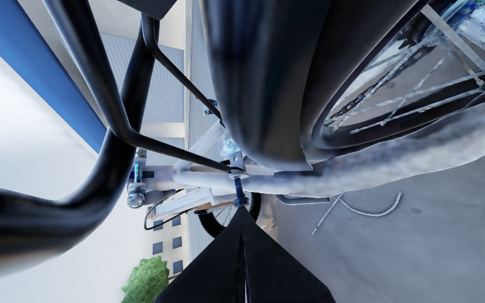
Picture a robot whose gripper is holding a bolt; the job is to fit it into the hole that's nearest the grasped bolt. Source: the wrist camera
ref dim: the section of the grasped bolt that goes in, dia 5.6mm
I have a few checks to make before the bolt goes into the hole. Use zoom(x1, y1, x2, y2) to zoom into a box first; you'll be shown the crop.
zoom(190, 140, 290, 240)
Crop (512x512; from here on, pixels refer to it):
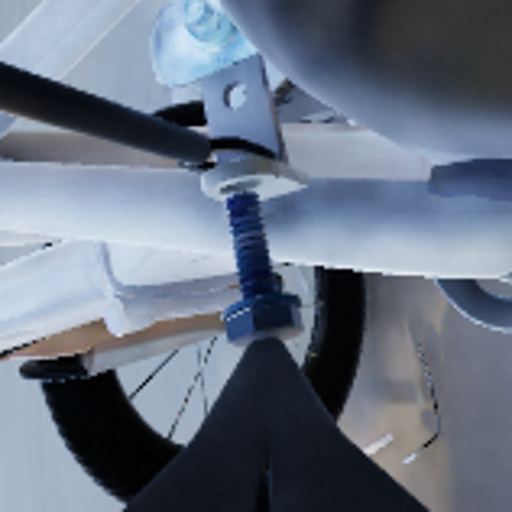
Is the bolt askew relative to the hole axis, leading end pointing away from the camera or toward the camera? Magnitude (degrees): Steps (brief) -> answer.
If it were straight, the bolt would be seen about 76° from end-on
It's seen about 68° from end-on
Its rear end leans 76 - 68 = 8° toward the camera, so its leading end points away from the camera
Answer: away, 8°
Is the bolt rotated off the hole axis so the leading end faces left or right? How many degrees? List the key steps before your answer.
Leading end at (241, 199)
20 mm back along its center line: (264, 325)
If it were straight, that would be at (267, 328)
The difference has a component of 2.4 px left
At about 6.77 px/mm, that's 2.4 / 6.77 = 0.4 mm
Its rear end leans asin(0.4 / 20) = 1° that way, so its leading end points right
Answer: right, 1°
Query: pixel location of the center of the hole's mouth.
(240, 186)
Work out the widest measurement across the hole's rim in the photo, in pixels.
44 px
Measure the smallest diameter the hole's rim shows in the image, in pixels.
11 px
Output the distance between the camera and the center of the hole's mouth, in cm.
12.0 cm
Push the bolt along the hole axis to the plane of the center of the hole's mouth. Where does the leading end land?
(239, 186)
